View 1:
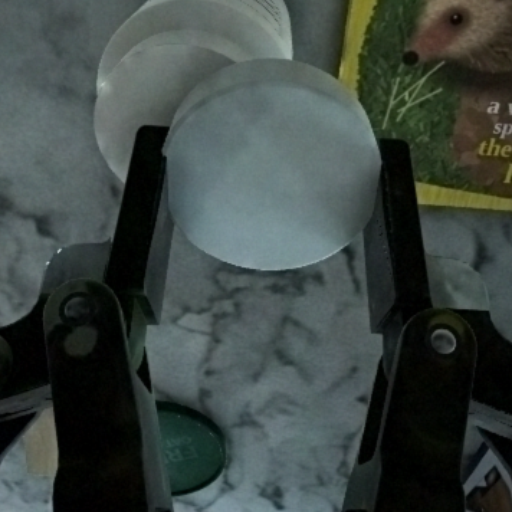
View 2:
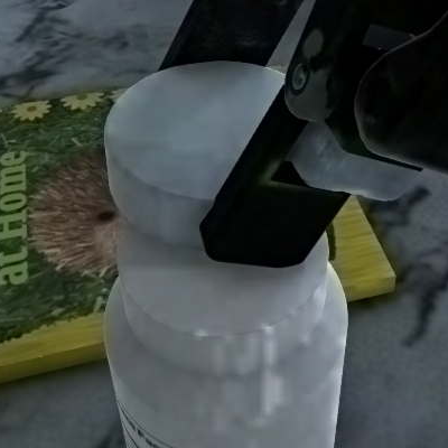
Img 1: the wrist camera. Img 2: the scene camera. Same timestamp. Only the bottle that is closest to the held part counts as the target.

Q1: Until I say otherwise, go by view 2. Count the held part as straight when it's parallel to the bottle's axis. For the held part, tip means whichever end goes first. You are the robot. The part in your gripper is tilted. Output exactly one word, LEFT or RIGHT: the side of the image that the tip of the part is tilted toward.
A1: LEFT
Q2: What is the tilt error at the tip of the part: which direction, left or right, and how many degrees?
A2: Left, 2.5°
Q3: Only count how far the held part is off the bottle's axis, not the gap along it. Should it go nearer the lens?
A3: Yes
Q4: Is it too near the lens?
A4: No
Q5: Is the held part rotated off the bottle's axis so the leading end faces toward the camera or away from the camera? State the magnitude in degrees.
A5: Toward, 0.9°
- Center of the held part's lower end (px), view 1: [271, 156]
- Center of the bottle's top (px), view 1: [185, 133]
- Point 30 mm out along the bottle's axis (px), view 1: [159, 203]
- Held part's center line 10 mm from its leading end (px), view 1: [271, 179]
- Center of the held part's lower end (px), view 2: [220, 169]
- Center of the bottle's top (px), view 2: [223, 245]
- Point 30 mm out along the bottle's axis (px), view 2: [218, 127]
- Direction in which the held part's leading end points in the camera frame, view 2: [-0.06, 0.81, 0.58]
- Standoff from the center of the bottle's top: 1 mm
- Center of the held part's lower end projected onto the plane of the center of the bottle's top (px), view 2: [220, 173]
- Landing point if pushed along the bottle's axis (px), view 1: [271, 153]
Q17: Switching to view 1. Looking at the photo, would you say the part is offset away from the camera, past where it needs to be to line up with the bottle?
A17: Yes
